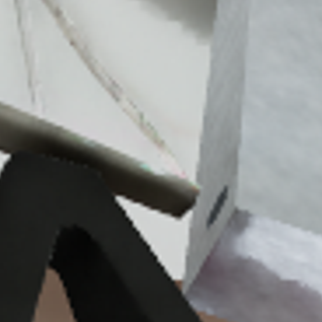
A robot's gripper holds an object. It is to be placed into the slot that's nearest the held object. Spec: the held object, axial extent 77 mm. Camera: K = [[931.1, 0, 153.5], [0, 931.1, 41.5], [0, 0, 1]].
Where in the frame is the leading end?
[194, 204]

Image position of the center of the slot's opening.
[217, 207]

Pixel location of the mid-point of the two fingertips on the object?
[50, 163]

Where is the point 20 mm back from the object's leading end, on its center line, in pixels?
[76, 161]

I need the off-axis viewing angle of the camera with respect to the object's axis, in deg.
75

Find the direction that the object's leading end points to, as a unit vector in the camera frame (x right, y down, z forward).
[0.92, 0.36, 0.17]

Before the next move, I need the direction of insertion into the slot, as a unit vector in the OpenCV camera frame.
[0.94, 0.33, 0.09]

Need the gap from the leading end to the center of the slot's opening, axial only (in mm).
3.2

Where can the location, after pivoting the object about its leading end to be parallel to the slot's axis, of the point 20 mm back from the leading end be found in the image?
[74, 164]

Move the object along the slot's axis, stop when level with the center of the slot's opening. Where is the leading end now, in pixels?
[213, 210]

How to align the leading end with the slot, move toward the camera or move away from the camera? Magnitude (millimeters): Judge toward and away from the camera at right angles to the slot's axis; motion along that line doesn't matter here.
Unclear from this view: probably between 6.0 mm toward and 5.0 mm away. A closer look or another angle would help.

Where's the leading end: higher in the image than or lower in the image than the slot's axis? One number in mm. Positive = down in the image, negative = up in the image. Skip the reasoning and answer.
0.7

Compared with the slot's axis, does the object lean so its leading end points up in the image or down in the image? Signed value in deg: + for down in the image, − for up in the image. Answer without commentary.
2

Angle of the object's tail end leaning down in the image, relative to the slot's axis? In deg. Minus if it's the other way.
-2

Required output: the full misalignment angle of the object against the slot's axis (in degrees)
5
